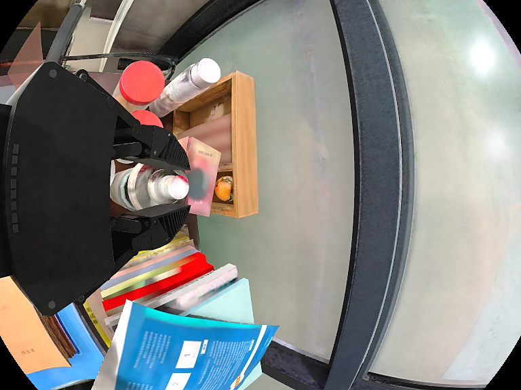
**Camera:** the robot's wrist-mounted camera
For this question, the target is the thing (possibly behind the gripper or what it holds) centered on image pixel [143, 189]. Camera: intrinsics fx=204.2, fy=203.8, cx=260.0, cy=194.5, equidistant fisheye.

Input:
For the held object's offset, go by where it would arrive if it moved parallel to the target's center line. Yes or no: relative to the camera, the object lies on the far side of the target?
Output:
No
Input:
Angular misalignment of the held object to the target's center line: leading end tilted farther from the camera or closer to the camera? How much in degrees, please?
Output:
2 degrees closer
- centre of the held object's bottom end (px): (154, 186)
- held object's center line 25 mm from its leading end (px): (164, 186)
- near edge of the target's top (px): (123, 188)
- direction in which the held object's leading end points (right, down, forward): [-0.78, -0.04, 0.62]
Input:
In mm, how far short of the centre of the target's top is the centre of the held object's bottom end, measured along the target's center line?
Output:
Unclear from this far: roughly 27 to 55 mm. A closer look would help.
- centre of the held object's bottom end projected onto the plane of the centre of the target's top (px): (141, 186)
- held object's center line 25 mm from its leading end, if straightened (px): (163, 186)
